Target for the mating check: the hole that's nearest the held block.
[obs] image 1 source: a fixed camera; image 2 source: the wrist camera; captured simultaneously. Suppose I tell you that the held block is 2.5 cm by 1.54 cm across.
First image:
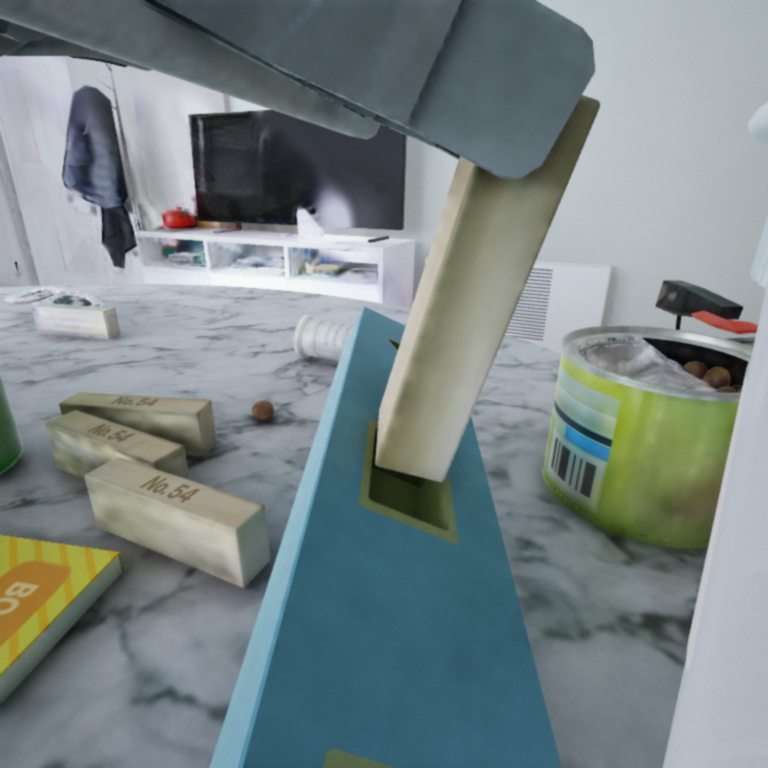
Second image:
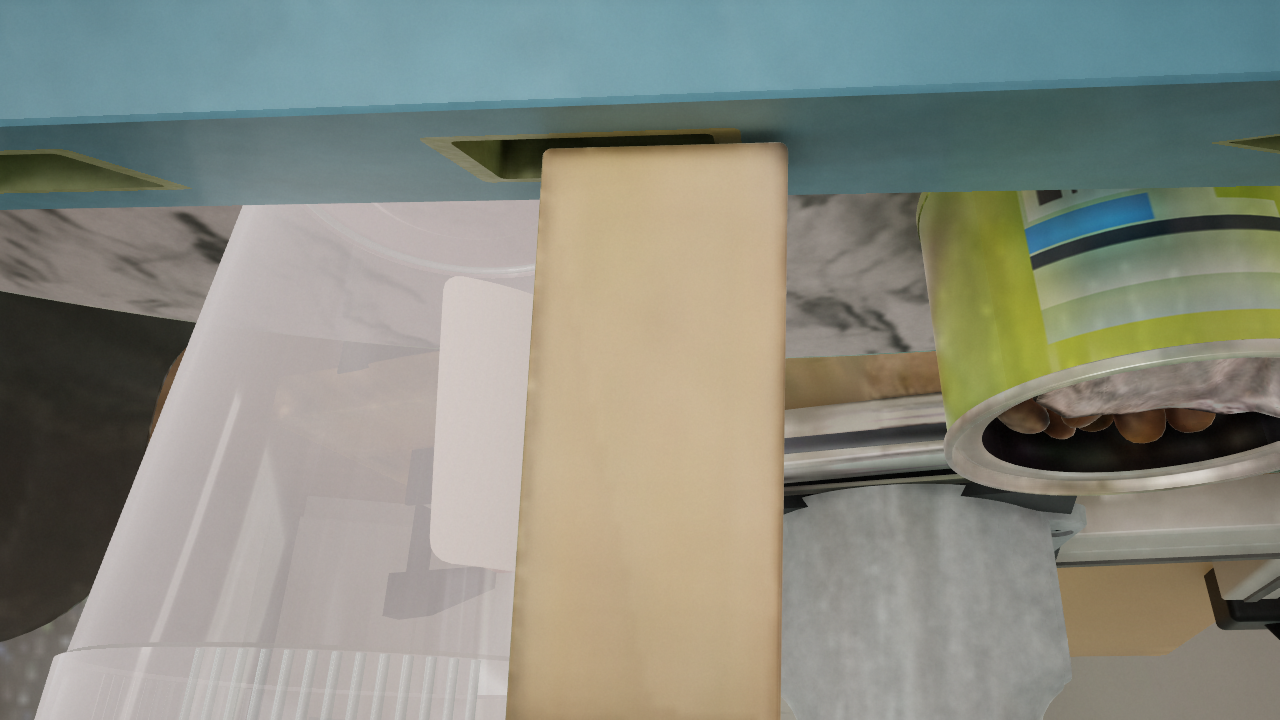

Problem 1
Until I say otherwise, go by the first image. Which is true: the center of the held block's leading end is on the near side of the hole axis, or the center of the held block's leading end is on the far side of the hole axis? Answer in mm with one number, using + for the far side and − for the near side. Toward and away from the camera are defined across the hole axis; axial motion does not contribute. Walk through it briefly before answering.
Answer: The first image: leading end at (407, 443), hole at (408, 474)
The second image: leading end at (671, 172), hole at (594, 159)
Let g be the gap along the axis, d the offset away from the first image's camera, and s the offset to the right in the first image
s ≈ -3.7 mm
In the first image it looks 5.8 mm out along the axis: 0.85 g + 0.52 d + 0.01 s = 5.8
In the second image it looks 8.3 mm across the axis (right is positive): 1.0 d - 0.09 s = 8.3
Solving: g = 2.0 mm, d = 8.0 mm
Answer: 8.0
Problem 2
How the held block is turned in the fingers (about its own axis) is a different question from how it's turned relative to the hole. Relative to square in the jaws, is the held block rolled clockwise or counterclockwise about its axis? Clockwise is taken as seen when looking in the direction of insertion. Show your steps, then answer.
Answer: Across its leading end, its midline runs from (376, 435) to (438, 451)
Square in the fingers, that would run from (377, 433) to (438, 454)
So it's rolled about 9° counterclockwise
Answer: counterclockwise
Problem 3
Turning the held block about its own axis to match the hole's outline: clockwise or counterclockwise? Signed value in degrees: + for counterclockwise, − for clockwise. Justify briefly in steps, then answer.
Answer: Across its leading end, its midline runs from (376, 435) to (438, 451)
Matched to the hole, that would run from (376, 435) to (439, 452)
So it's rolled about 1° counterclockwise
Answer: -1
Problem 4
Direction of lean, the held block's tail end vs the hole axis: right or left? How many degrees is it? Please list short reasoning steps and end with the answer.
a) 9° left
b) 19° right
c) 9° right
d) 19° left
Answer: Leading end at (407, 443)
50 mm back along its center line: (484, 232)
If it were straight, that would be at (523, 248)
The difference has a component of 41.4 px left
At about 5.18 px/mm, that's 41.4 / 5.18 = 8.0 mm
Its tail end leans asin(8.0 / 50) = 9° that way, so its leading end points right
Answer: a
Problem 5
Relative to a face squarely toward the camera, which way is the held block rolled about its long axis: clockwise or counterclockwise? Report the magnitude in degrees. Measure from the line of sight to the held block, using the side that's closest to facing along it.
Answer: 12° counterclockwise
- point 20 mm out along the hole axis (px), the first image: (452, 402)
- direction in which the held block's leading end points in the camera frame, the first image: [-0.27, 0.86, 0.43]
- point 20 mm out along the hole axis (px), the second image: (592, 337)
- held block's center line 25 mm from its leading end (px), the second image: (662, 400)
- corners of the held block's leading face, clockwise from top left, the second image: (541, 145), (788, 138), (786, 196), (576, 199)
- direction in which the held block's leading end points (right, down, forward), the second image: [0.04, -0.98, 0.17]
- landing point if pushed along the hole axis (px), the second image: (671, 154)
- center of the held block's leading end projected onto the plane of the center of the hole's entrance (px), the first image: (404, 450)
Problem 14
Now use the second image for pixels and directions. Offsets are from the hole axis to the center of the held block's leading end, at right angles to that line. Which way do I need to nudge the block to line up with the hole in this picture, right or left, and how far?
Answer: Left, 8.4 mm
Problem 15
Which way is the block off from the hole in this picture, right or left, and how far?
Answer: Right, 8.4 mm
